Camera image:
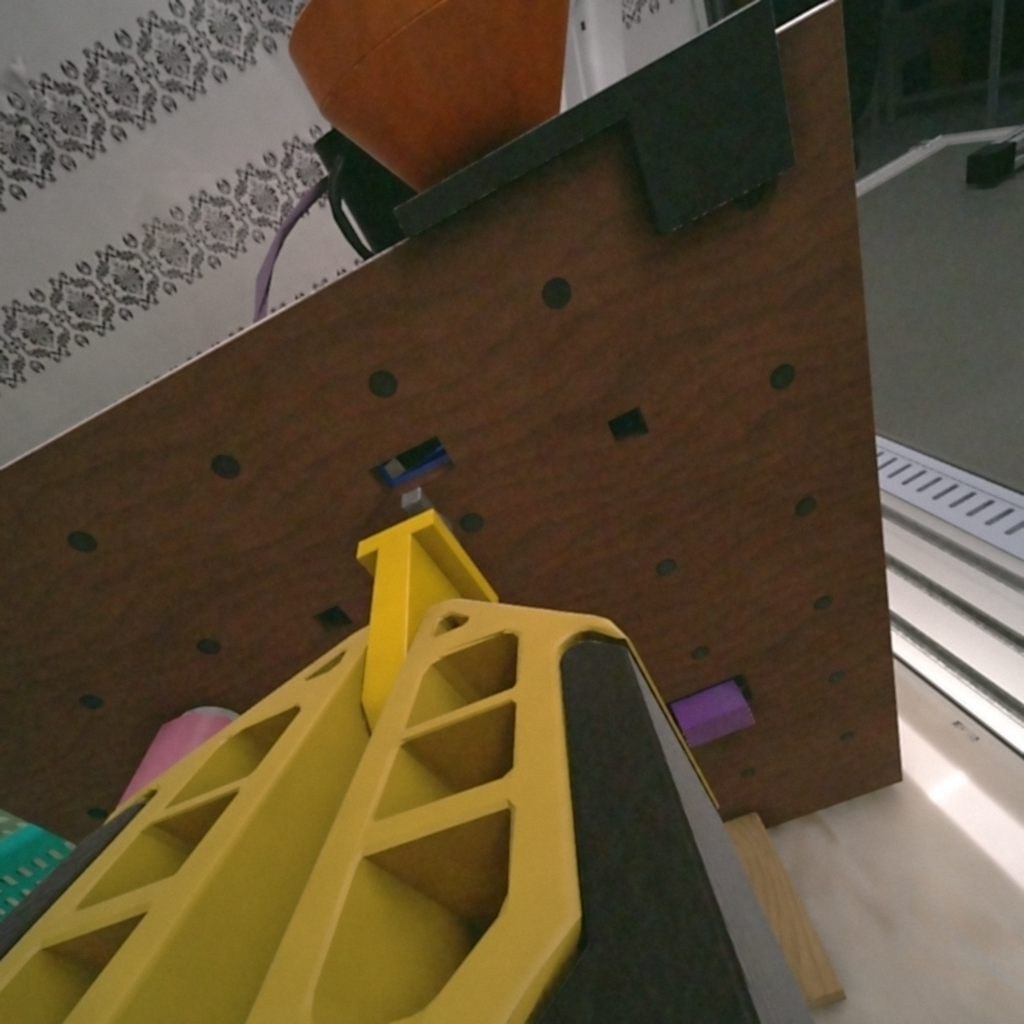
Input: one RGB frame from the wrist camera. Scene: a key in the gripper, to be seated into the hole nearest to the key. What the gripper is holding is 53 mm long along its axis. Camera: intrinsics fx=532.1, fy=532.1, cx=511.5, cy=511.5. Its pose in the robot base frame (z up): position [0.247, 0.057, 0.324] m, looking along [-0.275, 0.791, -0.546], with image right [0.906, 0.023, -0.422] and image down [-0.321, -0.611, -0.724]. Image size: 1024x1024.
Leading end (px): (432, 519)
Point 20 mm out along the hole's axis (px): (408, 515)
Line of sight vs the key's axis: 37.9°
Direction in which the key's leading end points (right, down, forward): [-0.12, -0.60, 0.79]
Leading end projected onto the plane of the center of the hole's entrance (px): (432, 467)
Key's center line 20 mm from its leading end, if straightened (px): (431, 584)

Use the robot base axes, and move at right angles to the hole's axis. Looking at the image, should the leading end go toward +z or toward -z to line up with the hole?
+z

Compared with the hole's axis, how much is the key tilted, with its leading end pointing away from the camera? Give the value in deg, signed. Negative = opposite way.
-5.0

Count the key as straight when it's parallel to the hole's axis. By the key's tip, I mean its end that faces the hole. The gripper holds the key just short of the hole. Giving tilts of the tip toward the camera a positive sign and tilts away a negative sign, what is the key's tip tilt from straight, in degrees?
+5.0°

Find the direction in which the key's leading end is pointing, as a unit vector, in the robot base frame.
[-0.14, 0.99, 0.06]

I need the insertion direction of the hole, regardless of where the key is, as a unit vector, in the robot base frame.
[-0.17, 0.99, -0.02]

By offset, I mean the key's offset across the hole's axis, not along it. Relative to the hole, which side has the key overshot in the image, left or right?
Right

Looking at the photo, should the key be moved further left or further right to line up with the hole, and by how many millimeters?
Further left, 5 mm
